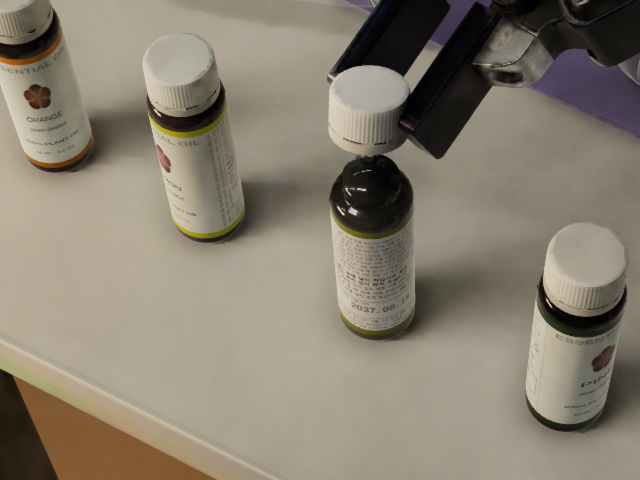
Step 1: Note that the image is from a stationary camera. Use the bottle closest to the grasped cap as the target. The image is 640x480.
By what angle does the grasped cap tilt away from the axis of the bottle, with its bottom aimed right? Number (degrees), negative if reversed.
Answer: -3

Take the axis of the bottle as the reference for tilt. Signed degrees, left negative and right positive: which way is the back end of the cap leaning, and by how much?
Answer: +3°

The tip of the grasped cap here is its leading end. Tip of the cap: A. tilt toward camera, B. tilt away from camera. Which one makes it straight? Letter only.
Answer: B

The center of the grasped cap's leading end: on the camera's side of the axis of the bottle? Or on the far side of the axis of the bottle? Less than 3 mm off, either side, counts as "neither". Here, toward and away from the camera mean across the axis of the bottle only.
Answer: neither

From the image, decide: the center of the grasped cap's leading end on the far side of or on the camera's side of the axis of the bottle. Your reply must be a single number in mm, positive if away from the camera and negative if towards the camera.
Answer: -0.4

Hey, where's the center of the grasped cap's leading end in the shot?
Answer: (368, 129)

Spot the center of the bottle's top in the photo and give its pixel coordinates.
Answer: (370, 176)

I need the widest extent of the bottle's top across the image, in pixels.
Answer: 58

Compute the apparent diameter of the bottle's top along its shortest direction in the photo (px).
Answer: 46

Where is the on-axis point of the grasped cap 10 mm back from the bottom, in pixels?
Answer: (369, 99)

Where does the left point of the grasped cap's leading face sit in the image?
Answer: (328, 129)

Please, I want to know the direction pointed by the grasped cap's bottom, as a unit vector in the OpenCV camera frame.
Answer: [0.00, 0.73, 0.69]

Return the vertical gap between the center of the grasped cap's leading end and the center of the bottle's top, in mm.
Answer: 20.9

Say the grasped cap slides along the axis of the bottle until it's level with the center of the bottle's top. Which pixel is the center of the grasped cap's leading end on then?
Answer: (371, 177)

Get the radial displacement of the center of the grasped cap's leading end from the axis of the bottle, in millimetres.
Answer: 0.4
